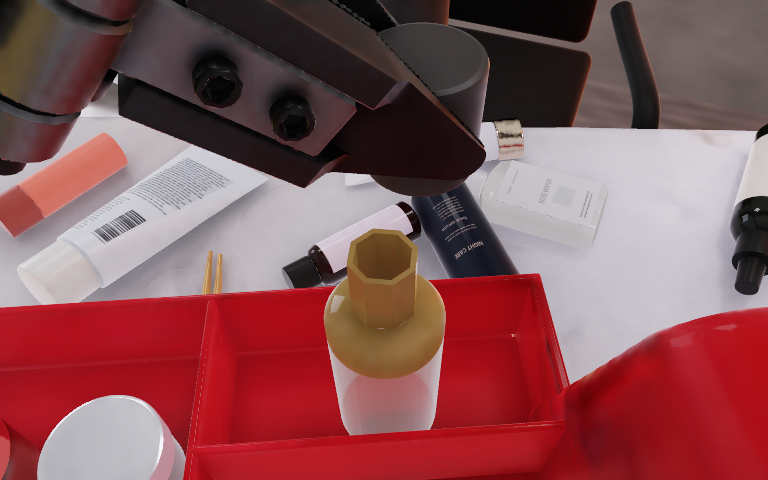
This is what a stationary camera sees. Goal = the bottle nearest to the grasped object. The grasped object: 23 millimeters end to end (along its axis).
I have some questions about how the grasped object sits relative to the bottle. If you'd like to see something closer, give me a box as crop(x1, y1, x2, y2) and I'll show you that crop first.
crop(260, 40, 640, 420)
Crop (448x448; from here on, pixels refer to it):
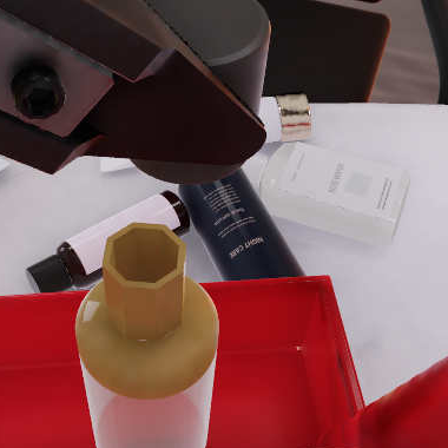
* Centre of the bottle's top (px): (143, 254)
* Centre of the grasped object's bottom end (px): (187, 139)
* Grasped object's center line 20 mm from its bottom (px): (192, 36)
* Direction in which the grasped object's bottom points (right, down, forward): [0.01, 0.64, 0.77]
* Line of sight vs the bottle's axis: 37°
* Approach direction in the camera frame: [0.02, 0.62, 0.78]
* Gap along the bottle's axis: 33 mm
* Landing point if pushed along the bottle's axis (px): (183, 258)
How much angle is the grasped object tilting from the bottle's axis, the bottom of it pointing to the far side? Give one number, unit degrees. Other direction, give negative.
-1
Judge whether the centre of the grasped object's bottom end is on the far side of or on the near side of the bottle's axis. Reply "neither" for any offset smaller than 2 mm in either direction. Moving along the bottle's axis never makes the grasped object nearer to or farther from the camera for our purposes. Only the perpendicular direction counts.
neither
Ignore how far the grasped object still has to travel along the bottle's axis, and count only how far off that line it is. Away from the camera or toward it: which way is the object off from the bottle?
toward
